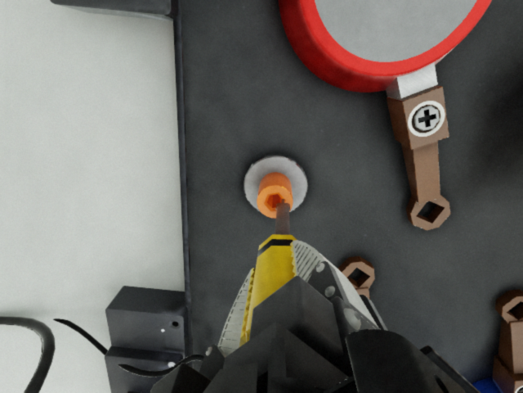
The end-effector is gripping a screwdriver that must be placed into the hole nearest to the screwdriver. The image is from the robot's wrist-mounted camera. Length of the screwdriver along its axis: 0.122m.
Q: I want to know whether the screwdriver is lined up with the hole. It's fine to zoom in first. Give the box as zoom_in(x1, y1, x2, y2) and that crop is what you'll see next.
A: zoom_in(220, 160, 320, 260)
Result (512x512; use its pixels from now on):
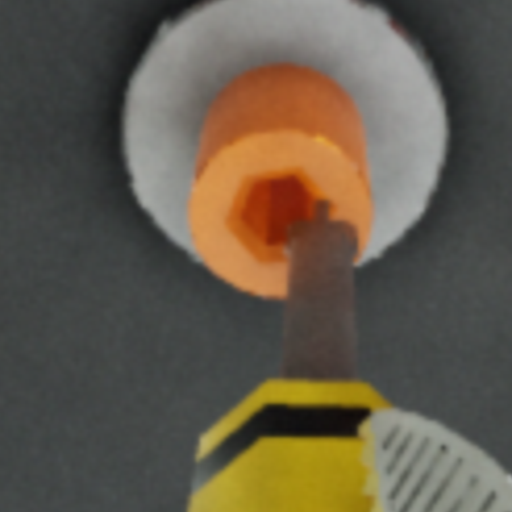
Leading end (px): (321, 224)
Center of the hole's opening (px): (280, 216)
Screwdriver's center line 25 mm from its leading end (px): (320, 303)
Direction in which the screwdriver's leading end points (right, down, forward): [0.08, -0.39, 0.92]
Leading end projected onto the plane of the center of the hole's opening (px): (321, 206)
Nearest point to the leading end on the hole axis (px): (279, 234)
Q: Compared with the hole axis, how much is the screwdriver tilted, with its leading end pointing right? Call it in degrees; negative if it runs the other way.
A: 1
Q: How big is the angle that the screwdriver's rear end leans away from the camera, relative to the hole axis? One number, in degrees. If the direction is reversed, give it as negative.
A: 0
